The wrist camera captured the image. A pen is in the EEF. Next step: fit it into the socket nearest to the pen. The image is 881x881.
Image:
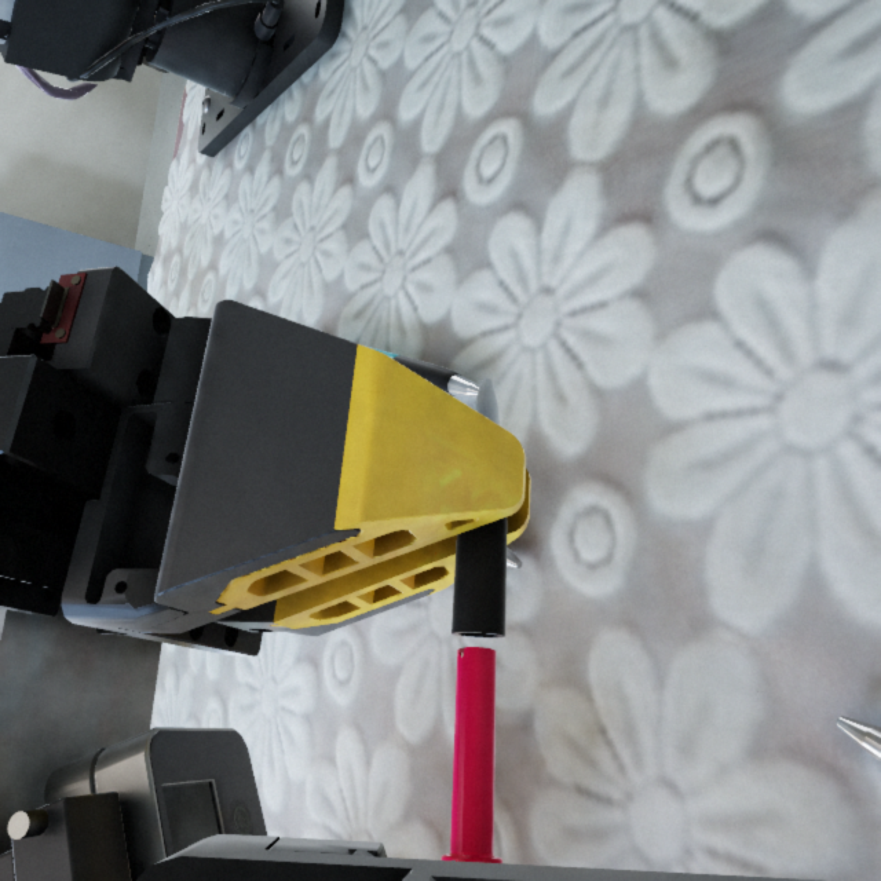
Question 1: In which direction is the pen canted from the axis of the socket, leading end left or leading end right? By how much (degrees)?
0.7 degrees left
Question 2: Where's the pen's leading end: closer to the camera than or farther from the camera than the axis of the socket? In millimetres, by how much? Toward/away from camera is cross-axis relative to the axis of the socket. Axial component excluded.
Hard to tell from this view: probably between 5 mm closer and 7 mm farther. I'd look again from closer, or from another side.
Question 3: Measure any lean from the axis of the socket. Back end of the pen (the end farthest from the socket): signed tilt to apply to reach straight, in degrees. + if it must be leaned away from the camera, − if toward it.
6.8°
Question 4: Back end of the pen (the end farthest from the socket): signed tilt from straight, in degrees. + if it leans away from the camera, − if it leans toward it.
-6.8°
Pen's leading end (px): x=476, y=651
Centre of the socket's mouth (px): x=478, y=635
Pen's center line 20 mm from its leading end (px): x=474, y=762
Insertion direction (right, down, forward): [0.05, -0.94, 0.35]
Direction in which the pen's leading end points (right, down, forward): [0.05, -0.89, 0.46]
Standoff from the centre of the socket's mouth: 3 mm
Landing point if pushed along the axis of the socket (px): x=477, y=634
